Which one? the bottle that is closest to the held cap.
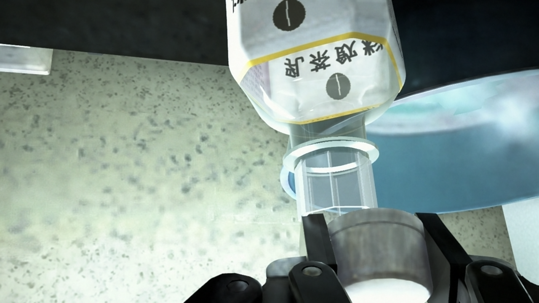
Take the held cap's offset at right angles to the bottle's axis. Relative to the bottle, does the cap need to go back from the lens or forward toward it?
Back from the lens, 2.5 mm.
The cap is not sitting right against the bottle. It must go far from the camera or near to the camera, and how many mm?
Far from the camera, by 2.5 mm.
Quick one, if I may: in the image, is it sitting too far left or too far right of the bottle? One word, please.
right
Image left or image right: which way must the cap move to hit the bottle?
Image left
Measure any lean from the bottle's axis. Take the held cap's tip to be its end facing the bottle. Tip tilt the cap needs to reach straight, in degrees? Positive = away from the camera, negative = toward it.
-13.2°
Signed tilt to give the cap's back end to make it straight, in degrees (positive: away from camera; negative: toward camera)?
+13.2°
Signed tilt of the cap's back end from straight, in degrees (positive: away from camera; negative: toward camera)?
-13.2°
